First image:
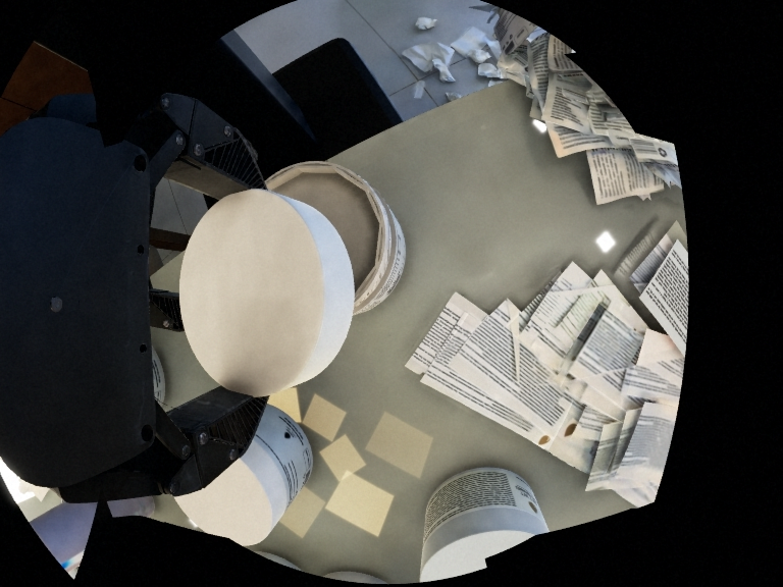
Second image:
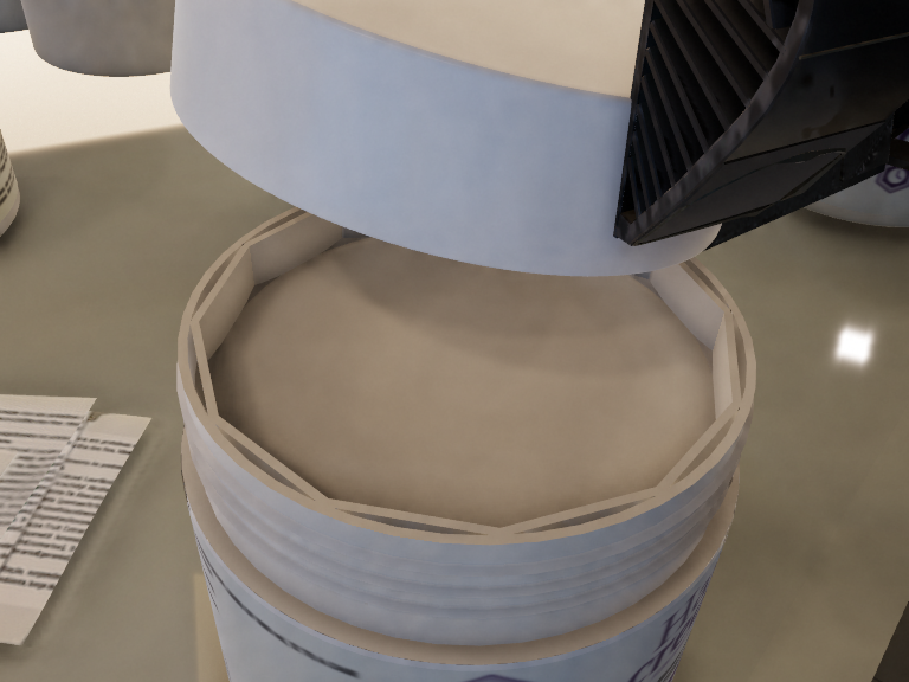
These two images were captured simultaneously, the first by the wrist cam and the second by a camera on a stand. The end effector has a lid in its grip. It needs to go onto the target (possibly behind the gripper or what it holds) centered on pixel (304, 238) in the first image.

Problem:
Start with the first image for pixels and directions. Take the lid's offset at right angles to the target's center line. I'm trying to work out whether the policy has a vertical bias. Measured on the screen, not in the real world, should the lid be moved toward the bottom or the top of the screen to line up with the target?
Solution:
Top
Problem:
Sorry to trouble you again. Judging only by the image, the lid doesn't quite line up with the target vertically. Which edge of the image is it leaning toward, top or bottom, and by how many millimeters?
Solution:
Bottom, 32.3 mm
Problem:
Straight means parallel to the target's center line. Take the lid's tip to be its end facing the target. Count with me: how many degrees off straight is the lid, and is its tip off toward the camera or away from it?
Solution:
13 degrees, toward the camera.
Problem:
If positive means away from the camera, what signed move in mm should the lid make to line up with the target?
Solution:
-6.9 mm
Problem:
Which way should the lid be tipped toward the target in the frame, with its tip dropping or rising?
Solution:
dropping
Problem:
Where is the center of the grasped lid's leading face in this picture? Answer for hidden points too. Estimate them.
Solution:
(271, 292)
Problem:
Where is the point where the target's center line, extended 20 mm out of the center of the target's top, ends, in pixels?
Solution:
(290, 233)
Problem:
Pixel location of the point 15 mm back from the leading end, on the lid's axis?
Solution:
(252, 292)
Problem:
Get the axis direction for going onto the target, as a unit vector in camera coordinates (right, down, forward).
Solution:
[0.13, -0.01, 0.99]
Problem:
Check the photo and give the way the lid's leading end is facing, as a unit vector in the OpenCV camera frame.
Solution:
[0.35, -0.01, 0.94]
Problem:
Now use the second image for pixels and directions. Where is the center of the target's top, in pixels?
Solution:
(468, 315)
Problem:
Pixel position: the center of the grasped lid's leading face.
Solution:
(456, 130)
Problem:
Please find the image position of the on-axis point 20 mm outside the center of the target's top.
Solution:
(475, 212)
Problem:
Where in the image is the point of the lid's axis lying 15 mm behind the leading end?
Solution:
(477, 50)
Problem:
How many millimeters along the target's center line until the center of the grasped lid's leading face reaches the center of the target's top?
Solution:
17.5 mm
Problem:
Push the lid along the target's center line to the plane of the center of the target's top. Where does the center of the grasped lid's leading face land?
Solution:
(452, 213)
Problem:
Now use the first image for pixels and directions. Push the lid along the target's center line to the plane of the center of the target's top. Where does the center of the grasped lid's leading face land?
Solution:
(285, 292)
